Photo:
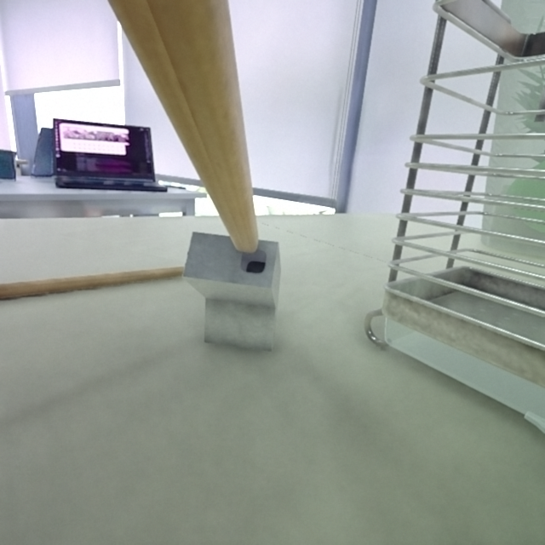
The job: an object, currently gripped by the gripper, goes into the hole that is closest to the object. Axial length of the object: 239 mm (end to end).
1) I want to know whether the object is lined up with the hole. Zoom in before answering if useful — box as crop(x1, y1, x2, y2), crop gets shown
crop(200, 160, 310, 270)
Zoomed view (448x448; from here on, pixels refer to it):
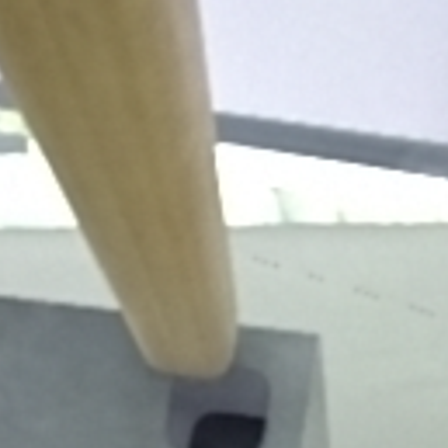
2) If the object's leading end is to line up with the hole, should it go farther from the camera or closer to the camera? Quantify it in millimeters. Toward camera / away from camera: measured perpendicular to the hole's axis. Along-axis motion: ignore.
Closer, 6.1 mm
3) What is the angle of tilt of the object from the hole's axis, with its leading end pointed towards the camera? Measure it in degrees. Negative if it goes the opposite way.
-10.1
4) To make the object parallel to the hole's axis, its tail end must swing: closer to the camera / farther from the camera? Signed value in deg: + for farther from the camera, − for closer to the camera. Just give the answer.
10.1
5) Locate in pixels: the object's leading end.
(192, 335)
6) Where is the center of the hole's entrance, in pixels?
(217, 411)
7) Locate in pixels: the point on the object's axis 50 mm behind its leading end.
(129, 128)
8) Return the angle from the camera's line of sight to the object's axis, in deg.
12.0°
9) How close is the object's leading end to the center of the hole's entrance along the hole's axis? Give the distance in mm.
2.8 mm
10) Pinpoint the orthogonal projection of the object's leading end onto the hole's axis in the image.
(214, 400)
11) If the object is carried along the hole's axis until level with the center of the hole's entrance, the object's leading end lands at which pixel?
(196, 347)
